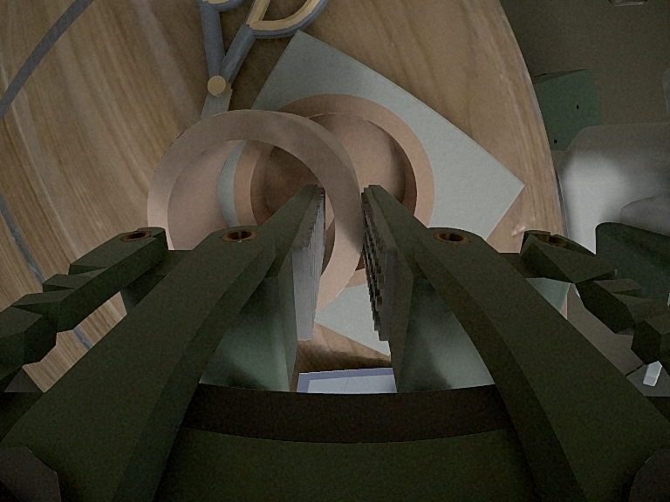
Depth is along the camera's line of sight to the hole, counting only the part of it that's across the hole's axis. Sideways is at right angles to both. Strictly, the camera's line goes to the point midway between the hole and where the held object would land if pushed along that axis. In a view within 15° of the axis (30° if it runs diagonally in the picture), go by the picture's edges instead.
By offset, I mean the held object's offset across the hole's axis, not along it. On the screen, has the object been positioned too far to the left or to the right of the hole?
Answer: It has been positioned too far to the left.
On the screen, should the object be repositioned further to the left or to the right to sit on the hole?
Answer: It should be repositioned further to the right.
